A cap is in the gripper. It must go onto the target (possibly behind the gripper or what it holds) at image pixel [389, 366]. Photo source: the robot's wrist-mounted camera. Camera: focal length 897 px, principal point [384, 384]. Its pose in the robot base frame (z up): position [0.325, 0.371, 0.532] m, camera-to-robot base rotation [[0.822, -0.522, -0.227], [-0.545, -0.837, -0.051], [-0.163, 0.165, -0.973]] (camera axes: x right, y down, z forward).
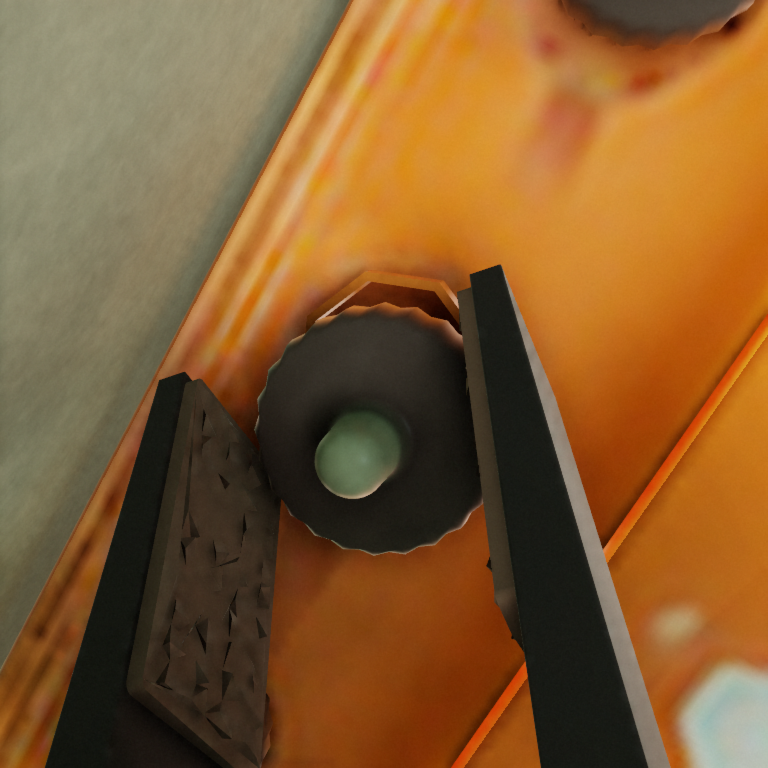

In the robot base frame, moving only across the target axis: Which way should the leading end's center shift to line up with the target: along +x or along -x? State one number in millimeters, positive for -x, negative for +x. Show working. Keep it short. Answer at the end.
Move right ≈ -1.1 mm, along [0.83, -0.55, 0.00]
Move toward the bottom of the picture ≈ -6.9 mm, along [-0.55, -0.83, 0.00]
x: -1.1 × 0.83 + -6.9 × -0.55 = 2.9 mm
Final answer: -2.9
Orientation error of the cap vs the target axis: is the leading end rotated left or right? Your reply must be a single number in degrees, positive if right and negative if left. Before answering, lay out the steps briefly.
Leading end at [386, 422]
20 mm back along its center line: [353, 459]
If it were straight, that would be at [361, 455]
The difference has a component of 7.3 px left
At about 7.77 px/mm, that's 7.3 / 7.77 = 0.9 mm
Its tail end leans asin(0.9 / 20) = 3° that way, so its leading end points right
Final answer: 3
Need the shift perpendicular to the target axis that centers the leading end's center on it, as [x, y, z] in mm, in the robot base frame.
[2.9, 6.4, 0.0]
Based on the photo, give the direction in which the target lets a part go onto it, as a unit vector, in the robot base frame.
[0.00, 0.00, -1.00]
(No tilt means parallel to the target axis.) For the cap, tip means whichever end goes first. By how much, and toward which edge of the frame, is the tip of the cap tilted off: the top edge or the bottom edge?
2° toward the top edge
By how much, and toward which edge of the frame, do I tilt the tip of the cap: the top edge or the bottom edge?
2° toward the bottom edge
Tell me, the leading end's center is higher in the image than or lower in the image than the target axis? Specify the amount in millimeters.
Lower, 6.9 mm
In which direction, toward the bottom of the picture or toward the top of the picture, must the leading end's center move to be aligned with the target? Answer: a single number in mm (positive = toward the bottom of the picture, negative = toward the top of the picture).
-6.9
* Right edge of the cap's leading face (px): [508, 428]
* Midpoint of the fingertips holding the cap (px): [360, 394]
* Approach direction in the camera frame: [0.16, -0.17, 0.97]
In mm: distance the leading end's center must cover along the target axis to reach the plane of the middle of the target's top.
Unclear when looking along the axis: roughly 1 to 17 mm. A look from the side would help.
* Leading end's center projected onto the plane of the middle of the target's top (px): [396, 409]
